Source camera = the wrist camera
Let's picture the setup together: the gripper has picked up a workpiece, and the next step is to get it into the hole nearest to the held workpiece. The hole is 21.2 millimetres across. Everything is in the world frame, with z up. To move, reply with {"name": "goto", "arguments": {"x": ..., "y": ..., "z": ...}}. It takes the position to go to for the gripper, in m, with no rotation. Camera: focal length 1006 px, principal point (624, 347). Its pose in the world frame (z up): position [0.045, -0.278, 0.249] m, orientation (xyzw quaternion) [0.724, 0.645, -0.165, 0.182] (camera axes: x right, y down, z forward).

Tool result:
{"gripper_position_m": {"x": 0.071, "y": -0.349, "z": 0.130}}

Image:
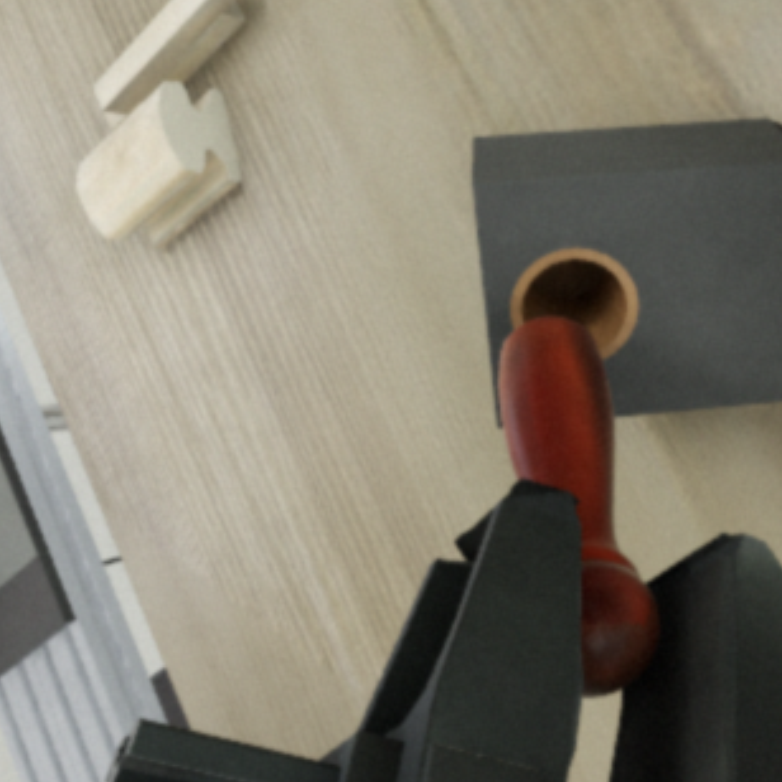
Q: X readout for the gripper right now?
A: 0.071 m

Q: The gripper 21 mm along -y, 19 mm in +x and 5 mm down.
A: {"name": "goto", "arguments": {"x": 0.090, "y": -0.370, "z": 0.125}}

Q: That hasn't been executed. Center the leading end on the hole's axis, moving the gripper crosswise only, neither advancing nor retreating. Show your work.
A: Now at {"x": 0.071, "y": -0.349, "z": 0.130}
Move by {"x": 0.000, "y": 0.005, "z": -0.003}
x: 0.071 + 0.000 = 0.071
y: -0.349 + 0.005 = -0.344
z: 0.130 - 0.003 = 0.127
Answer: {"name": "goto", "arguments": {"x": 0.071, "y": -0.344, "z": 0.127}}
